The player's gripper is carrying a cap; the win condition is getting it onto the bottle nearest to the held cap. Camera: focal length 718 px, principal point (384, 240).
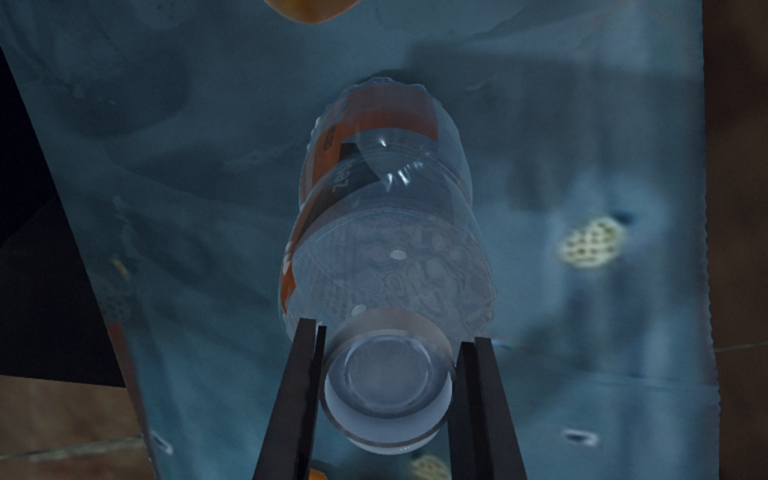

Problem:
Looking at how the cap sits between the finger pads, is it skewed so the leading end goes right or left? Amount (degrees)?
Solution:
0.0 deg
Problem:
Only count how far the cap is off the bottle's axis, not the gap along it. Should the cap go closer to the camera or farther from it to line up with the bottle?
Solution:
Farther
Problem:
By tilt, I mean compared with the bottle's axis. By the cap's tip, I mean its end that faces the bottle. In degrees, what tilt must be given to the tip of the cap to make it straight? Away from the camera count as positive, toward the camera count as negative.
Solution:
-3.8°
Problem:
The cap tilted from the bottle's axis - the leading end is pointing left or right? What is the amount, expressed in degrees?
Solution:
0.2 deg left
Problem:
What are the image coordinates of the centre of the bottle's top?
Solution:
(390, 413)
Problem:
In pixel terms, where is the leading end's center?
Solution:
(387, 364)
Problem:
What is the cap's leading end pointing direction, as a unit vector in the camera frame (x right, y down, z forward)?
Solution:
[0.00, -0.37, 0.93]
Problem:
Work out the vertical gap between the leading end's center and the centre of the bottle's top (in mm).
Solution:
5
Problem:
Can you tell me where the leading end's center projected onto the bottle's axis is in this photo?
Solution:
(390, 425)
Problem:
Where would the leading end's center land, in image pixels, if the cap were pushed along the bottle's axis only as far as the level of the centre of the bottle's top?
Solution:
(387, 352)
